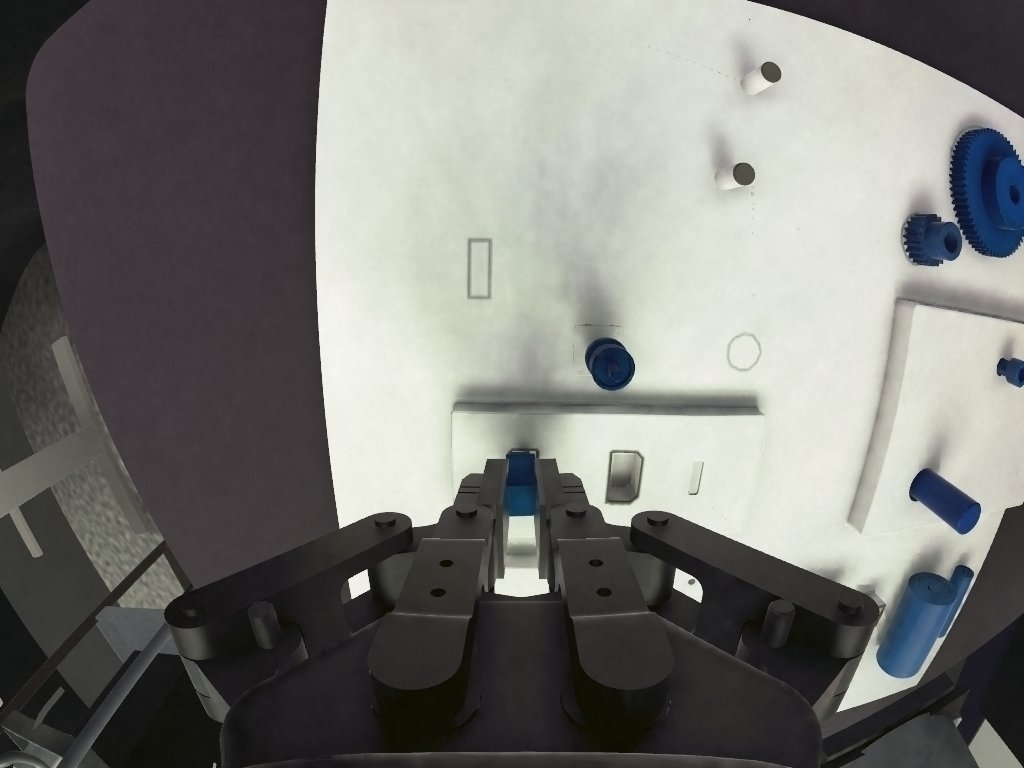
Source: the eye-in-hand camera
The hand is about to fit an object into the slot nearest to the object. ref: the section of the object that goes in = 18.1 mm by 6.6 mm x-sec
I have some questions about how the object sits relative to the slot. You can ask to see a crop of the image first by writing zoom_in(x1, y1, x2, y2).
zoom_in(450, 390, 620, 560)
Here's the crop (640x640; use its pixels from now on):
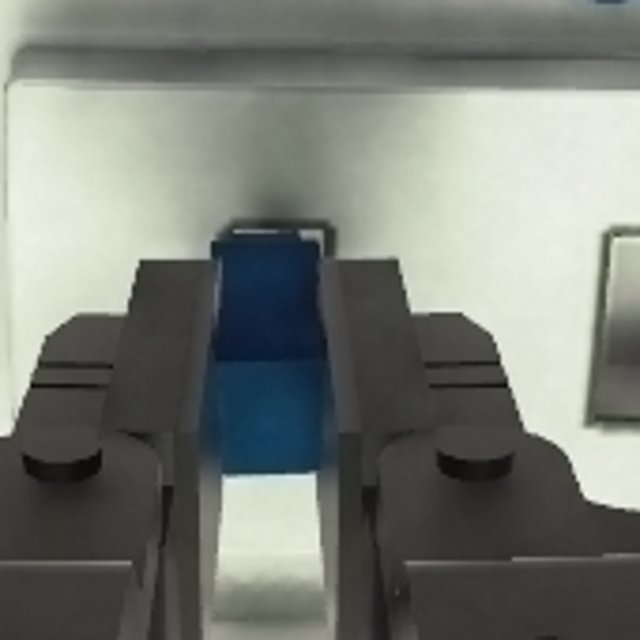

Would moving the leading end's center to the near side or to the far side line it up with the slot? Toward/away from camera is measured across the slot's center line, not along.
far side

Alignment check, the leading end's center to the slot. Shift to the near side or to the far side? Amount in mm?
3 mm to the far side

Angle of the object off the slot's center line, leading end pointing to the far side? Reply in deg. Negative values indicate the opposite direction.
+10.1

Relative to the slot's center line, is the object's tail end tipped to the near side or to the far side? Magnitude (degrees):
10.1 degrees to the near side

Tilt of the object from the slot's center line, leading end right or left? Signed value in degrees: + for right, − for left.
-0.3

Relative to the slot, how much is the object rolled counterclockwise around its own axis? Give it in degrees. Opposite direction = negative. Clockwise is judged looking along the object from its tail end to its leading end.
+5.6

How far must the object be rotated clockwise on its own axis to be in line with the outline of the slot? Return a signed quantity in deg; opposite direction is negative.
+5.6

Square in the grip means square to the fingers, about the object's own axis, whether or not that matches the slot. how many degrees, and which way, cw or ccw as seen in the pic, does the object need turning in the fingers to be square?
4.2° cw

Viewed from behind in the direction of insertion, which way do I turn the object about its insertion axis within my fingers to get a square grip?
Clockwise

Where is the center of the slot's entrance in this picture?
(276, 327)

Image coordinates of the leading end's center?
(272, 324)

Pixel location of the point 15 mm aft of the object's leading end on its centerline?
(274, 374)

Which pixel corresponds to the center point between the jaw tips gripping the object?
(269, 399)

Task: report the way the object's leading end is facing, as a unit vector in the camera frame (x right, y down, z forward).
[0.01, -0.10, 0.99]

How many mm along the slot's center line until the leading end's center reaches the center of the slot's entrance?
5 mm

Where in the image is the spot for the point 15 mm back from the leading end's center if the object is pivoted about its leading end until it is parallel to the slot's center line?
(274, 402)

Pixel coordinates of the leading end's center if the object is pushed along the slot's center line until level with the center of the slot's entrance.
(271, 301)
